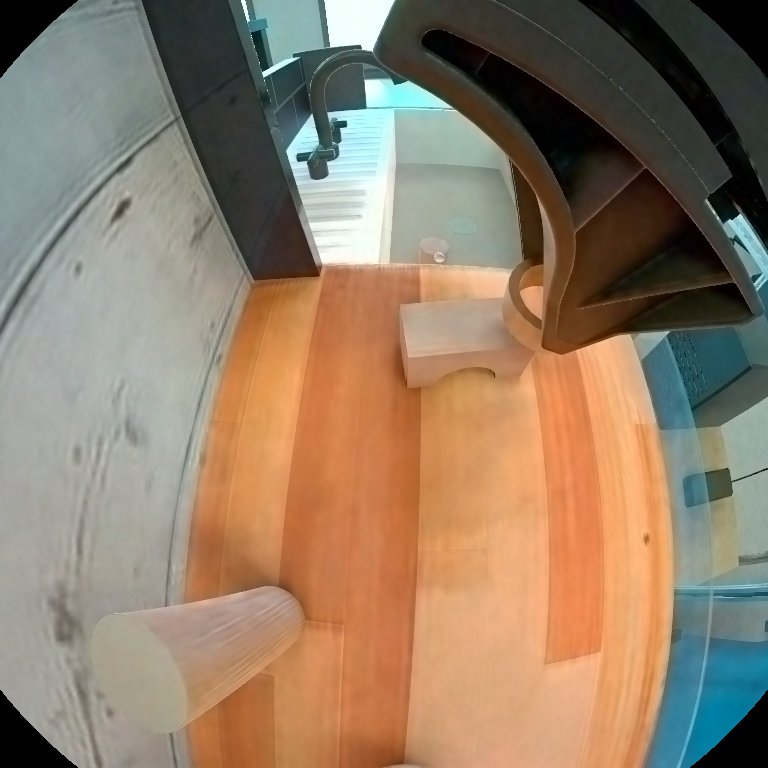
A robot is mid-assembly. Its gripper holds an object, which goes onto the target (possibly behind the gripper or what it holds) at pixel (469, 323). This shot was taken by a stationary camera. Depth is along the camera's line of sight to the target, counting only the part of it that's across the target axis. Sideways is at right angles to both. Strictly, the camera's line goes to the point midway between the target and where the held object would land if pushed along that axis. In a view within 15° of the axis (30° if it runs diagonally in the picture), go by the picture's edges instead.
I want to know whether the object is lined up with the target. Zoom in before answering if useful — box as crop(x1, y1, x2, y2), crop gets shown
crop(290, 100, 670, 480)
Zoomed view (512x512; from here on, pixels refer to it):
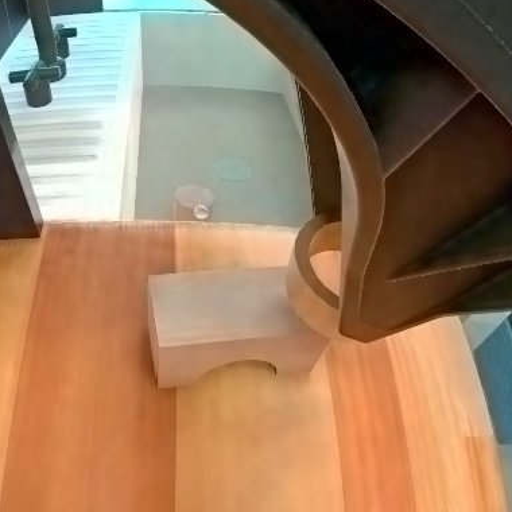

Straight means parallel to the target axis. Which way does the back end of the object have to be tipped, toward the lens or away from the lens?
Away from the lens

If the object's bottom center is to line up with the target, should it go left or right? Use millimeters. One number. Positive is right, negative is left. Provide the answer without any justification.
-29

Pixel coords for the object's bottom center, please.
[343, 288]

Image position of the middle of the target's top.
[242, 301]

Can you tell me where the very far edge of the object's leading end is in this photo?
[356, 246]

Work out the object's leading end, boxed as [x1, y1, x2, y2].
[284, 240, 398, 343]

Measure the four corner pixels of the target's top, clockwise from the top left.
[146, 274], [310, 263], [337, 330], [157, 347]

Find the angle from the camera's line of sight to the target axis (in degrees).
38°

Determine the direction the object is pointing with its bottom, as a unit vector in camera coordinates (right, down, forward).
[0.12, 0.37, 0.92]

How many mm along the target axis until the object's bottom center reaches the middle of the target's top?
12 mm

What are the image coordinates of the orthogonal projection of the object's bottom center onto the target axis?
[248, 278]

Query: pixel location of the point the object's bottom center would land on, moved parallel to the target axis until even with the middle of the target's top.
[332, 309]
